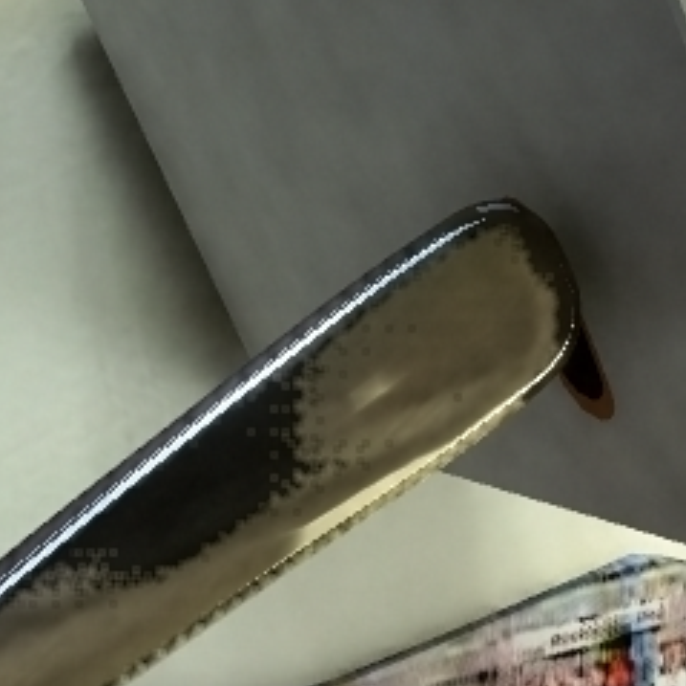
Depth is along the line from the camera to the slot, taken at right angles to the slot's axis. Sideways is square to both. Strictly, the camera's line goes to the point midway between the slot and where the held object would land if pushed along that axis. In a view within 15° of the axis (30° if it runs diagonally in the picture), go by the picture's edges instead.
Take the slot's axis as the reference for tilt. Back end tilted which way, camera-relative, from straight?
Away from the camera.
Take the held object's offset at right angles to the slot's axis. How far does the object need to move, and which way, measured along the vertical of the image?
4 mm toward the bottom
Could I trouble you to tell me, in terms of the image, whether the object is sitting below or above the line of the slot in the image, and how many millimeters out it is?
Above, 4 mm
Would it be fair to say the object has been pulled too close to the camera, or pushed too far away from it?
pulled
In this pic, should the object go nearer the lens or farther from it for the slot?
Farther
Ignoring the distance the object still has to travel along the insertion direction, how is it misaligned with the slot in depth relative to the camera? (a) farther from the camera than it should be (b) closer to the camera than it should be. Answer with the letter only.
b
